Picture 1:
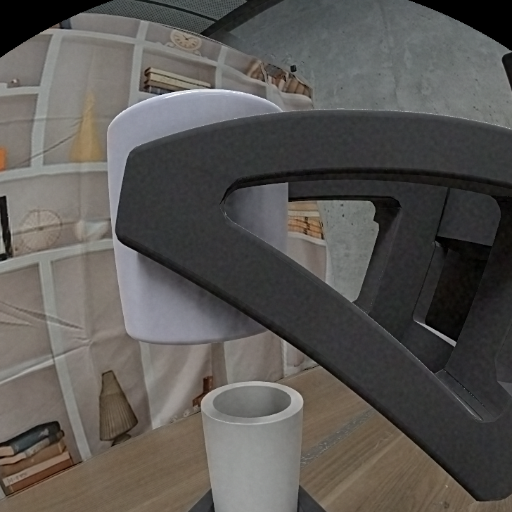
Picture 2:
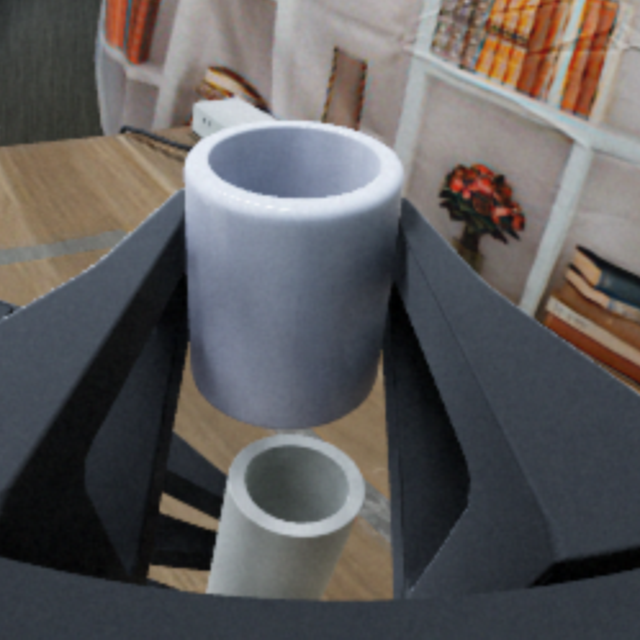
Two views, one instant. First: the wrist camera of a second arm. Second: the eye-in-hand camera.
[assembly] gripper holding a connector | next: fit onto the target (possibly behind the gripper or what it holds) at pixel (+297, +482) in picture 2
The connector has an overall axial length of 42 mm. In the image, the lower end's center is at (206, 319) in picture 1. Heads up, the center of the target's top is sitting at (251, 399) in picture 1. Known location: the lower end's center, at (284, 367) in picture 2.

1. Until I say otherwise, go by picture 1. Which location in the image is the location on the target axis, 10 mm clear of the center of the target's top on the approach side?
(250, 361)

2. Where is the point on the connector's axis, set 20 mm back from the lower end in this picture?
(200, 223)

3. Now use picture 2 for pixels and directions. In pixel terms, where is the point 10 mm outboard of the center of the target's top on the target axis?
(306, 450)

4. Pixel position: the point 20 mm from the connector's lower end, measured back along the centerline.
(289, 278)

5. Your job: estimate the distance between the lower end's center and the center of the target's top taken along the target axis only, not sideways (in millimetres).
21.9

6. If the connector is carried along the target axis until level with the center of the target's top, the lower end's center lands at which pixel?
(267, 443)

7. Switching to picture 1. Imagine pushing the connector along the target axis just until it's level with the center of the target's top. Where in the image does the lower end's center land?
(213, 412)

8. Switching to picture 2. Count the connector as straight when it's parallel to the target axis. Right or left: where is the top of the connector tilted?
left

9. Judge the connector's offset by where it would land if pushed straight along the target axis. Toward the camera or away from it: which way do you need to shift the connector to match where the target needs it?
Toward
